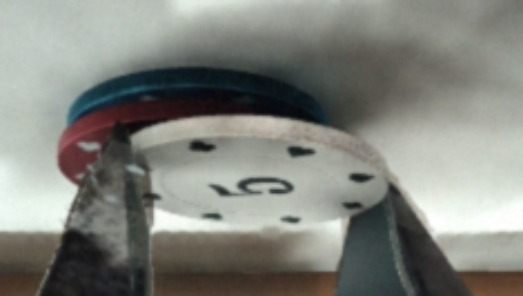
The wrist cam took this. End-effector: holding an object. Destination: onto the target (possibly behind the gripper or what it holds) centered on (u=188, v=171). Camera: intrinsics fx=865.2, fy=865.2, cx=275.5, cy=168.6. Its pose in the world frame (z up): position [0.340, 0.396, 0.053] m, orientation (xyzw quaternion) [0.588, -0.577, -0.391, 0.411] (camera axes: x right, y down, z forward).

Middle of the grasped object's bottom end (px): (252, 168)
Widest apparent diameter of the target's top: 263 px
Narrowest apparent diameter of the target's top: 92 px
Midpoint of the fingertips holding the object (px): (248, 172)
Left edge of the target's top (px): (57, 170)
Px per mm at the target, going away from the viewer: 2.4
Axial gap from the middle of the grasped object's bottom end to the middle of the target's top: 2 mm
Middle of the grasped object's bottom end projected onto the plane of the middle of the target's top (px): (252, 155)
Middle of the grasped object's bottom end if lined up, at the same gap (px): (188, 183)
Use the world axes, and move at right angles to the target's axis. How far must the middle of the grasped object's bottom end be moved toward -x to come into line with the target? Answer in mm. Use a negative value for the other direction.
6
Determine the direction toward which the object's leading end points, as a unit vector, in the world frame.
[0.01, -0.06, -1.00]
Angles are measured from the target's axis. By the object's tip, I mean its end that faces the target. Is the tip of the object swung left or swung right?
It's swung right.
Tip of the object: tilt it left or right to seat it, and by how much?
Left by 3°
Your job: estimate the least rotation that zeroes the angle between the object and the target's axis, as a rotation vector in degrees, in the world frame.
[3, 1, 0]
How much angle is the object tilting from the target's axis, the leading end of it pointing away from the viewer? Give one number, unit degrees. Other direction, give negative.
-1
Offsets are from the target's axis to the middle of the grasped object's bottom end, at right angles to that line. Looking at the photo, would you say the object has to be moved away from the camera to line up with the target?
Yes
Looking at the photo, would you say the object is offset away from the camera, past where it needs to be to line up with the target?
No
